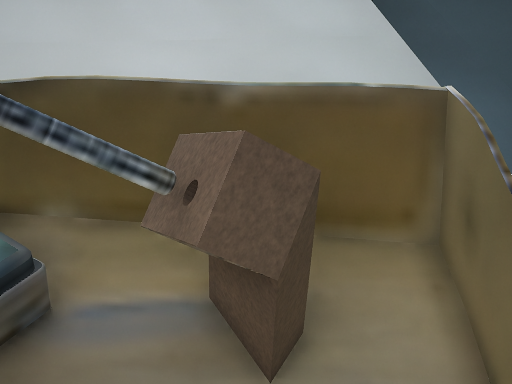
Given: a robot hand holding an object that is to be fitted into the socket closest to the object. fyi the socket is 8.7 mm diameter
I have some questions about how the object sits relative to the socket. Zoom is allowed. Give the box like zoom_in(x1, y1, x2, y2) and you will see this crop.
zoom_in(80, 120, 220, 260)
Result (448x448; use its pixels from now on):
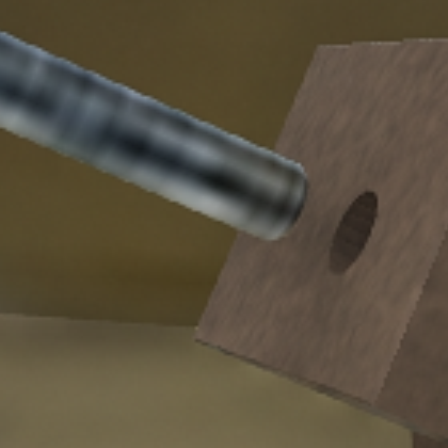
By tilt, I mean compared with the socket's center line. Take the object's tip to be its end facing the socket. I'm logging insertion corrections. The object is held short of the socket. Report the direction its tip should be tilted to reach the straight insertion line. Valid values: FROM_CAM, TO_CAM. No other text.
FROM_CAM
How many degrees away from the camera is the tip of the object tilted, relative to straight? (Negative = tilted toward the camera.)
-4°
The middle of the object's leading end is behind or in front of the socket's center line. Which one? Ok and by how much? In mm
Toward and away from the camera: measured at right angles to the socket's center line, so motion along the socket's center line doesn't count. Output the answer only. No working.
Behind, 2 mm
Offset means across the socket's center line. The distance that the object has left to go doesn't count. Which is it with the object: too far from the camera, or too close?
Too far from the camera, 2 mm.
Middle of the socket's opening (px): [352, 232]
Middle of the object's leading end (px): [293, 207]
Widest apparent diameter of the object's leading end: 82 px
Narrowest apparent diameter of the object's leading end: 22 px
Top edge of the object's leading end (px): [310, 169]
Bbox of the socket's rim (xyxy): [328, 190, 377, 275]
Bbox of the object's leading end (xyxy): [274, 169, 313, 245]
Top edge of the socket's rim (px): [372, 190]
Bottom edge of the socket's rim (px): [333, 275]
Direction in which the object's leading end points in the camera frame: [0.84, 0.38, 0.38]
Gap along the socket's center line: 6 mm
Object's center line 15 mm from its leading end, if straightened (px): [151, 142]
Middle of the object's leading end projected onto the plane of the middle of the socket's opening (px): [346, 231]
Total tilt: 4 degrees
